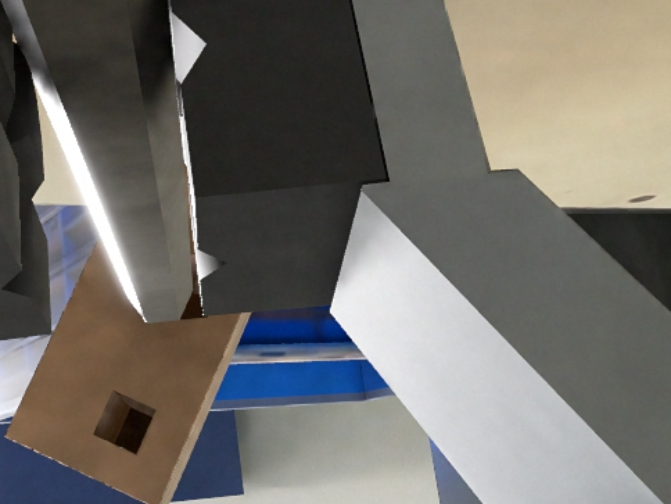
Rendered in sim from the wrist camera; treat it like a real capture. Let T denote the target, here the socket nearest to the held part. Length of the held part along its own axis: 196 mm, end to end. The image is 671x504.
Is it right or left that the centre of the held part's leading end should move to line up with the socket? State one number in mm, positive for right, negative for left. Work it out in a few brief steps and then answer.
Leading end at [160, 293], socket at [184, 287]
Gap along the axis ≈ 13.8 mm
Pushed straight in, it lands at [164, 308]
Its miss has a component of 20.2 px left
Scale that way ≈ 5.94 px/mm
Offset = 20.2 / 5.94 = 3.4 mm
Answer: 3.4
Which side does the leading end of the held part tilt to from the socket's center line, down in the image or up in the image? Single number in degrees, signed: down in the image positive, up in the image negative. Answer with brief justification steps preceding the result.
Leading end at [160, 293]
50 mm back along its center line: [141, 217]
If it were straight, that would be at [136, 211]
The difference has a component of 6.2 px down in the image
At about 8.83 px/mm, that's 6.2 / 8.83 = 0.7 mm
Its tail end leans asin(0.7 / 50) = 1° that way, so its leading end points up in the image
Answer: -1
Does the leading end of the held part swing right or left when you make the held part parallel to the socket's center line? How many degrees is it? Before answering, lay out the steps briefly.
Leading end at [160, 293]
50 mm back along its center line: [141, 217]
If it were straight, that would be at [136, 211]
The difference has a component of 5.1 px right
At about 9.09 px/mm, that's 5.1 / 9.09 = 0.6 mm
Its tail end leans asin(0.6 / 50) = 1° that way, so its leading end points left
Answer: Right, 1 deg
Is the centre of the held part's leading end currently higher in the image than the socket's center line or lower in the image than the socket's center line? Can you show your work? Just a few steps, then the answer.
Leading end at [160, 293], socket at [184, 287]
Gap along the axis ≈ 13.8 mm
Pushed straight in, it lands at [164, 308]
Its miss has a component of 20.8 px down in the image
Scale that way ≈ 5.89 px/mm
Offset = 20.8 / 5.89 = 3.5 mm
Answer: Lower
